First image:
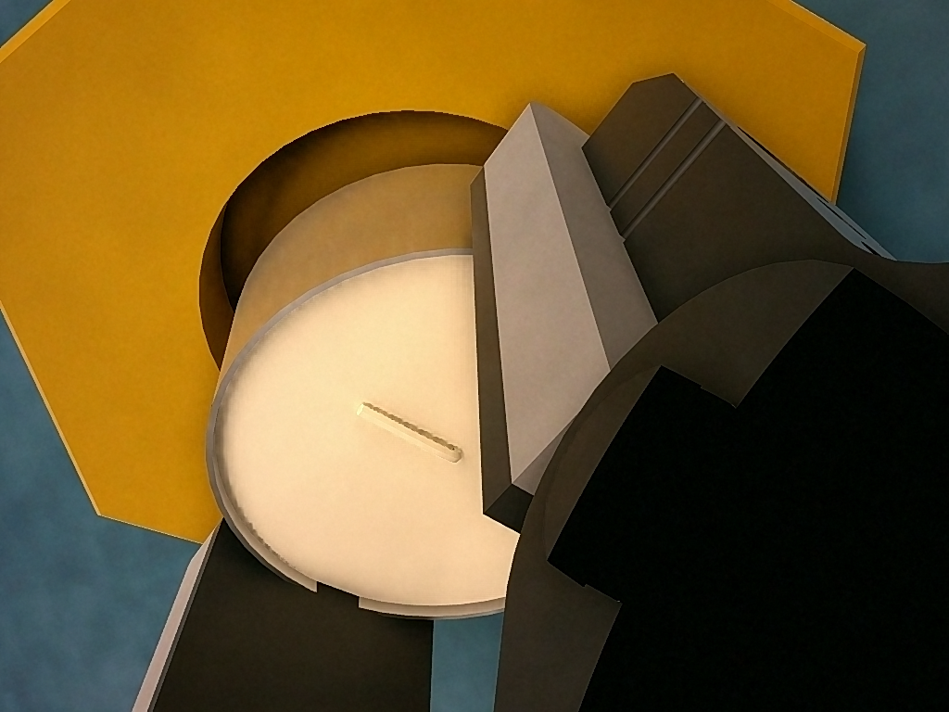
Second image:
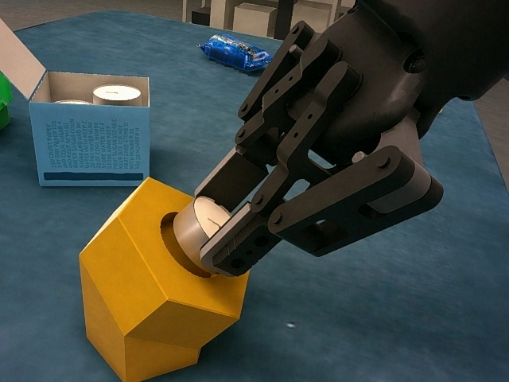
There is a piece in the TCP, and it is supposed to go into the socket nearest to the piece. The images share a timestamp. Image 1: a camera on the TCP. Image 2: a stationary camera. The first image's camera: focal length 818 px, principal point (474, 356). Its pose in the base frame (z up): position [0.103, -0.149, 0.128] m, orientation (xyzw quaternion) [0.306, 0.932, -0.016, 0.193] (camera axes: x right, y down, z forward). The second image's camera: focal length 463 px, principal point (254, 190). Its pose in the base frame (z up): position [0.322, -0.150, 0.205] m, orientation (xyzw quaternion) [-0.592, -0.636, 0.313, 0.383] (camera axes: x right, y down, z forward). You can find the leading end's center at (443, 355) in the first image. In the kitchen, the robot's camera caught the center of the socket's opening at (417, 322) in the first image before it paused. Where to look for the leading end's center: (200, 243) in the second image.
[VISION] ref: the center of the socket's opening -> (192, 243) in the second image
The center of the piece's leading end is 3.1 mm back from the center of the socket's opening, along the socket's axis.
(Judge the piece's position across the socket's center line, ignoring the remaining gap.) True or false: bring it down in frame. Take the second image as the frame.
False
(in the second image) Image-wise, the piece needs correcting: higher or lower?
Higher
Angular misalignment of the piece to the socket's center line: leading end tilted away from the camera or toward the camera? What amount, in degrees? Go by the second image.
Toward, 3.5°
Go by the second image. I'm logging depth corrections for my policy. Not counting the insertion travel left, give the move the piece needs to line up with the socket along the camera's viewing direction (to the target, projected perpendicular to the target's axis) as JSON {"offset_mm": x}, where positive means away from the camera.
{"offset_mm": -1.6}
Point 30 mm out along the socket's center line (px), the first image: (408, 568)
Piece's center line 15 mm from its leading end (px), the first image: (457, 464)
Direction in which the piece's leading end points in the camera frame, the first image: [-0.10, -0.57, 0.81]
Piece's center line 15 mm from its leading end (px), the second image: (221, 226)
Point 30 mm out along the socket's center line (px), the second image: (231, 208)
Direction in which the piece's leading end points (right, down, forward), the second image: [-0.73, 0.60, 0.33]
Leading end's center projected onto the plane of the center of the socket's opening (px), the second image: (196, 246)
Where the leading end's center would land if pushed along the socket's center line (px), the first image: (442, 337)
